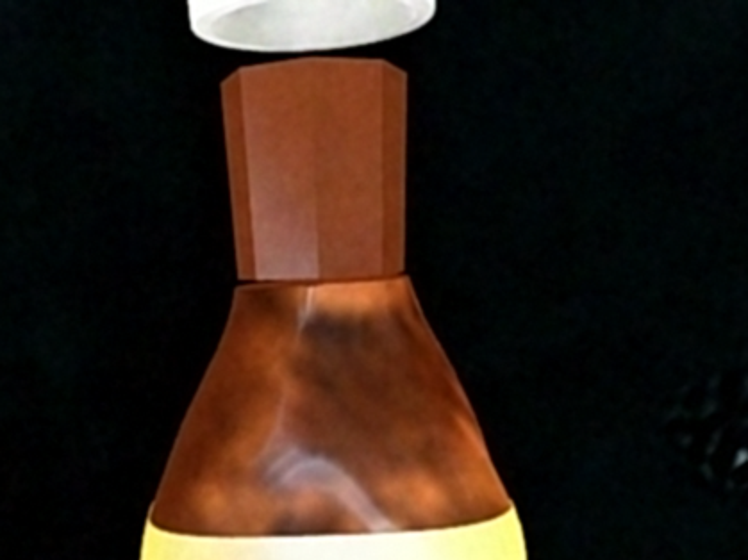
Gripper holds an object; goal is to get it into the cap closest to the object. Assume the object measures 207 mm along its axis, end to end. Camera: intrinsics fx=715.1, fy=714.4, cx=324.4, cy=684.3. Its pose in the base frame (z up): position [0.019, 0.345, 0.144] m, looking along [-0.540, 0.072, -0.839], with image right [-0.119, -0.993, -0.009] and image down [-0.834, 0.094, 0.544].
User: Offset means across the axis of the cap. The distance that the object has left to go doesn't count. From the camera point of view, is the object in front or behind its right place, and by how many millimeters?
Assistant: Behind, 2 mm
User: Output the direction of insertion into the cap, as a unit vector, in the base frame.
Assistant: [1.00, -0.06, -0.01]
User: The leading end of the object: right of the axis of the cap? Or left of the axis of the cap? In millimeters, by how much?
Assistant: 0 mm
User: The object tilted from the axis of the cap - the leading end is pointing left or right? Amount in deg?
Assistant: right, 0.6 deg
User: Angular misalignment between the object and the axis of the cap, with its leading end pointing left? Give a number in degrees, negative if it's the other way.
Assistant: -0.6
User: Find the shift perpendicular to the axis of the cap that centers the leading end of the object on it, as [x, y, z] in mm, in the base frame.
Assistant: [0.0, -0.3, 1.5]
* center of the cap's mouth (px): (312, 24)
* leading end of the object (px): (313, 77)
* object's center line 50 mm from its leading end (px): (329, 476)
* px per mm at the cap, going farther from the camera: 2.1
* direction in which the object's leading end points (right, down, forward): [-0.04, -0.85, -0.52]
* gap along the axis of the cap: 5 mm
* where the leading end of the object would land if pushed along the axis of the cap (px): (310, 27)
